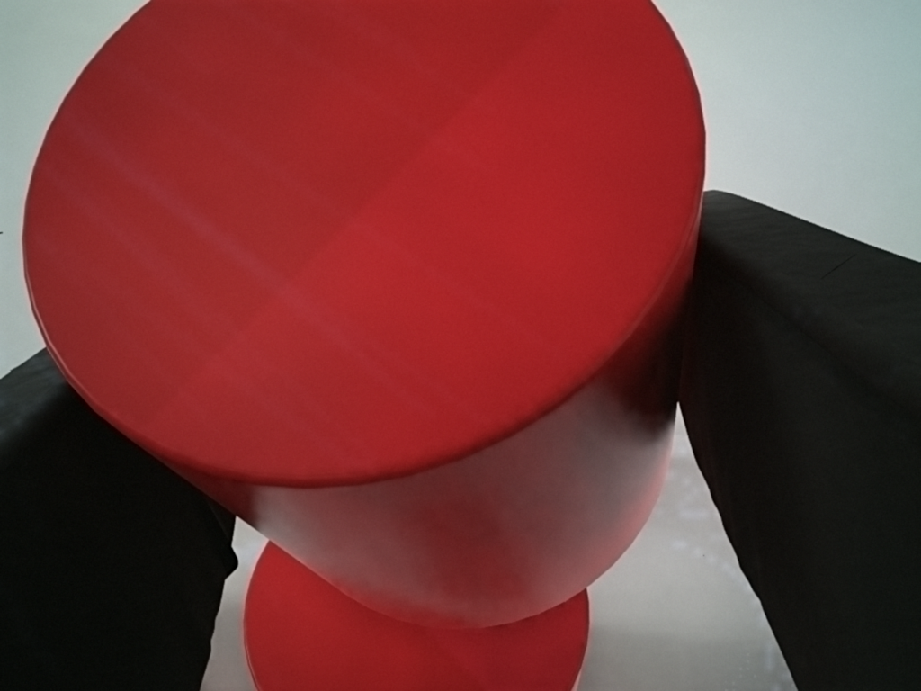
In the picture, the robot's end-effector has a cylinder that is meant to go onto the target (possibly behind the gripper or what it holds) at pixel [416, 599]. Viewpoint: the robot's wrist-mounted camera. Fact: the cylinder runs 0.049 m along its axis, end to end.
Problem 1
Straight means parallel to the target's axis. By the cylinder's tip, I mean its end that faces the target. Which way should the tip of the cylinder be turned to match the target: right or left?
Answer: Left

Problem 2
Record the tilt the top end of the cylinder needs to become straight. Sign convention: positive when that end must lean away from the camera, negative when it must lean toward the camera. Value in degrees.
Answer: 15°

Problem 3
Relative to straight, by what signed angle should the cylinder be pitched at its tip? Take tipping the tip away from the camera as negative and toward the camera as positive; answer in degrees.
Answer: +15°

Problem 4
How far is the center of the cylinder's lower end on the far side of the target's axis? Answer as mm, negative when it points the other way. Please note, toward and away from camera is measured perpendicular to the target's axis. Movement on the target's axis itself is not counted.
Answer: 6.3

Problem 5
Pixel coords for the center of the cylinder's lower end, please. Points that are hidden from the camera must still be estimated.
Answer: (465, 419)

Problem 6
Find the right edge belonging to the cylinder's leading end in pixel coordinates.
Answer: (671, 399)

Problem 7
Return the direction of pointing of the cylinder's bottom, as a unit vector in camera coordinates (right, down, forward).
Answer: [0.16, 0.43, 0.89]

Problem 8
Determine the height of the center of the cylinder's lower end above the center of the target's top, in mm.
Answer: 30.2

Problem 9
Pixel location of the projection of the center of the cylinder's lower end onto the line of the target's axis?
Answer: (407, 469)

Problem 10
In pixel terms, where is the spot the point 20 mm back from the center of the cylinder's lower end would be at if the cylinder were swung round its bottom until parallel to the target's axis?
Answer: (465, 292)

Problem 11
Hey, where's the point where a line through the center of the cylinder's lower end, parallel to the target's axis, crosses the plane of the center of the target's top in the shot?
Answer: (464, 554)
